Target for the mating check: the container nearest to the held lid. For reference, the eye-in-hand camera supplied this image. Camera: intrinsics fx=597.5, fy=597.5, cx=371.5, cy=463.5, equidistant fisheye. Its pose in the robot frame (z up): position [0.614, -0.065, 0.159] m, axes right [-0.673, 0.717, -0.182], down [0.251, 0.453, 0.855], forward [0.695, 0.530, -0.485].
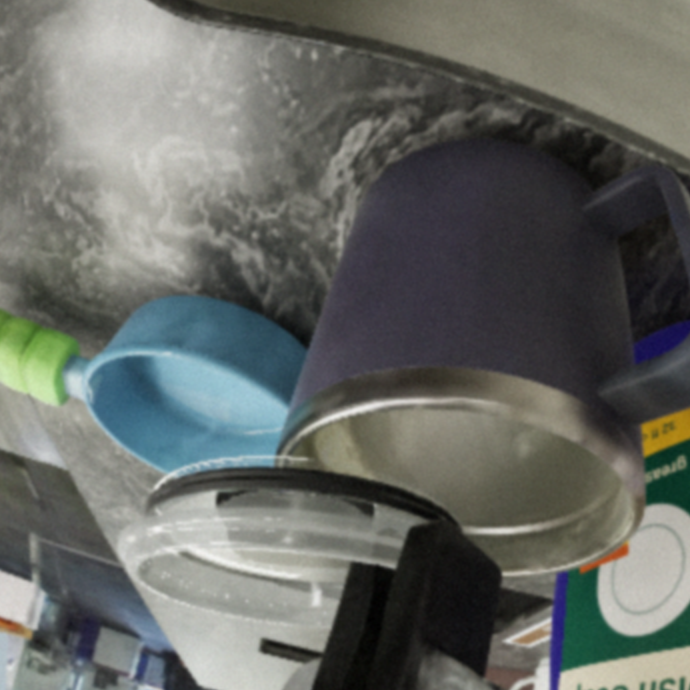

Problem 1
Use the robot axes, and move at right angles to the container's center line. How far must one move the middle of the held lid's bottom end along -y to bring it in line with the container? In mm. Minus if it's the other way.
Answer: -21

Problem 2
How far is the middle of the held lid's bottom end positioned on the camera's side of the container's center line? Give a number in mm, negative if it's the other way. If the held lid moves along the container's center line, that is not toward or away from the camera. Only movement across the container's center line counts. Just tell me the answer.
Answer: -10

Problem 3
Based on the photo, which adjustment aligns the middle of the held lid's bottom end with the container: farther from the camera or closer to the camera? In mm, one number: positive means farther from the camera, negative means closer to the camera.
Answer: -10

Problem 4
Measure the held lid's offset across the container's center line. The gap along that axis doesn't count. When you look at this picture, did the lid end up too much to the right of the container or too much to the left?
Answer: left

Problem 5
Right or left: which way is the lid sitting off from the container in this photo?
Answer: left

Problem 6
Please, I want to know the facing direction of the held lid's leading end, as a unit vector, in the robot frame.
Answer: [0.04, -0.15, -0.99]

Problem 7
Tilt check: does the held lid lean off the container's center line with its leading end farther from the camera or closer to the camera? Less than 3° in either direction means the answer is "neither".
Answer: Closer

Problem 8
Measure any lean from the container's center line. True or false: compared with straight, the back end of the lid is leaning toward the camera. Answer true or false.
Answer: false

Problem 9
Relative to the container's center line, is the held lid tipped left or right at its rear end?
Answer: Right

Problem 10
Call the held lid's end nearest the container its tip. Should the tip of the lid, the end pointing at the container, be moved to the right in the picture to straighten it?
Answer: Yes

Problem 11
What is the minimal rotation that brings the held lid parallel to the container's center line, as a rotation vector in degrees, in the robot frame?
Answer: [8, 2, 0]
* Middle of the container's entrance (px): x=455, y=513
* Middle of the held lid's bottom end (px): x=304, y=523
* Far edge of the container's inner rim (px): x=428, y=570
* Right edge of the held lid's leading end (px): x=458, y=533
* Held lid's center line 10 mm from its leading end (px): x=300, y=562
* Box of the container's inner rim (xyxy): [285, 411, 631, 575]
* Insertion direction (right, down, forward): [0.18, -0.86, 0.49]
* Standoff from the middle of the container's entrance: 6 mm
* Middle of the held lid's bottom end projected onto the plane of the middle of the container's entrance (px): x=309, y=502
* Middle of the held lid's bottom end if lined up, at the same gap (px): x=452, y=536
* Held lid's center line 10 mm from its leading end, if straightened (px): x=294, y=560
